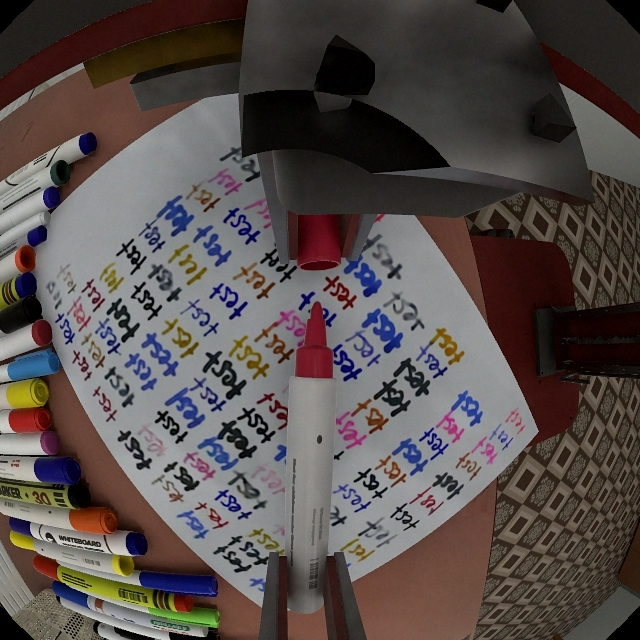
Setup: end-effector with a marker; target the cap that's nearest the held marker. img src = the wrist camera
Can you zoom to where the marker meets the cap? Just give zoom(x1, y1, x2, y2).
zoom(180, 240, 360, 420)
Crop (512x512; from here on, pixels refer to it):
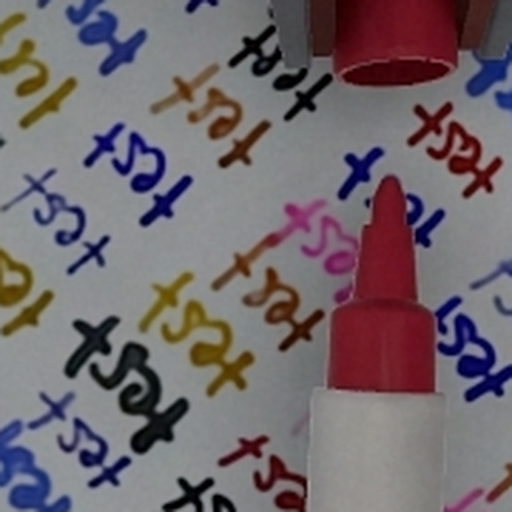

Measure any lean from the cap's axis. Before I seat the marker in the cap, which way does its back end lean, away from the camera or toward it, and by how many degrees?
Toward the camera, by 6 degrees.

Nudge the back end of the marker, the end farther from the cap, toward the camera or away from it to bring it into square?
Away from it

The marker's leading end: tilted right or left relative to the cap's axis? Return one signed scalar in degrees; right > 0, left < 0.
7

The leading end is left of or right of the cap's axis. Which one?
Left

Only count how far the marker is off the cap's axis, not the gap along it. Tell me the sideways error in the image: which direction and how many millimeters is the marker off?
Left, 1.6 mm
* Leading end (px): (390, 174)
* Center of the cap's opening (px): (396, 73)
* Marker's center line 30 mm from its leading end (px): (379, 416)
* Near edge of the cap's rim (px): (395, 60)
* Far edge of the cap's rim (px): (396, 86)
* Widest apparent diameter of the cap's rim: 108 px
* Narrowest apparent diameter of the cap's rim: 26 px
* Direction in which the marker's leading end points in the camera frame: [0.05, -0.99, 0.16]
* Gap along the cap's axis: 13.1 mm
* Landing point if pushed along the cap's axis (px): (383, 71)
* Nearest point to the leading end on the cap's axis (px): (403, 174)
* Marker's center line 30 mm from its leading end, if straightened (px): (408, 413)
